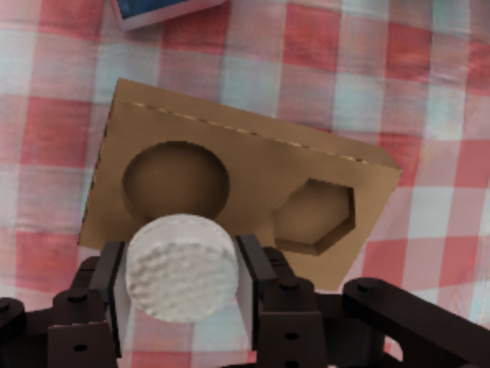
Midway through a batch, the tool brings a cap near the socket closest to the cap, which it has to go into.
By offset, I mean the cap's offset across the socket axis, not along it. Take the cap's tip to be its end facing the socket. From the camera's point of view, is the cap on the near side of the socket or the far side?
The far side.

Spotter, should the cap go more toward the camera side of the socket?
Yes

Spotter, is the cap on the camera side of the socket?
No
